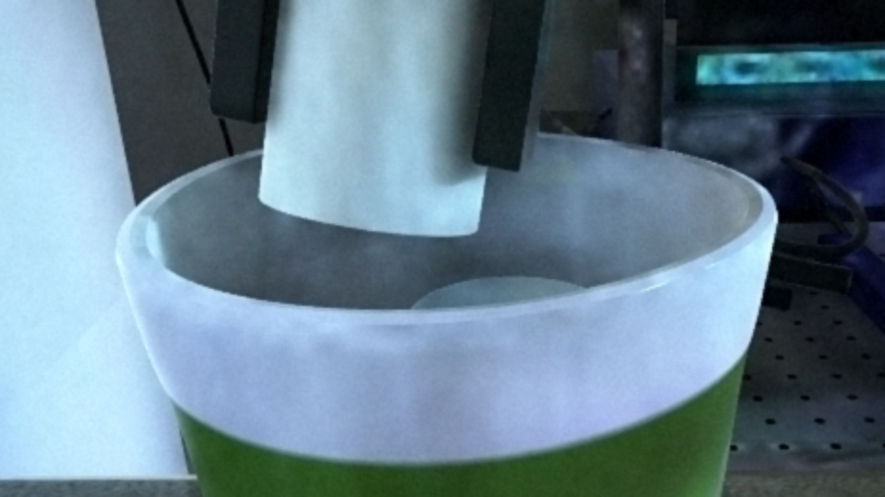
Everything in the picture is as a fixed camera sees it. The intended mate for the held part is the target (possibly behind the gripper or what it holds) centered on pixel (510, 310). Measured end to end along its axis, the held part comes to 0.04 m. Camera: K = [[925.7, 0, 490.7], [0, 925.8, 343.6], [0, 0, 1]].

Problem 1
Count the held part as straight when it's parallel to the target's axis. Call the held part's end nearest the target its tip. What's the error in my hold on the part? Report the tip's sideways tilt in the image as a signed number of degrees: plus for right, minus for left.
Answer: -11.3°
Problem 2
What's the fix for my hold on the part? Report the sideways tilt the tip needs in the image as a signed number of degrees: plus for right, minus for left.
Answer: 11.3°
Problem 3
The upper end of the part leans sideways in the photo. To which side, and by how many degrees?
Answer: Right, 11.3°
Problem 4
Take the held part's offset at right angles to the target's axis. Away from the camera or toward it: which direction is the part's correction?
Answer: Toward the camera.
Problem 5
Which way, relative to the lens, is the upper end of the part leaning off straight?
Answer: Away from the lens
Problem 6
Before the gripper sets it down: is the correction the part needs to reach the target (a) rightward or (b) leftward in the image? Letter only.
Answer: a
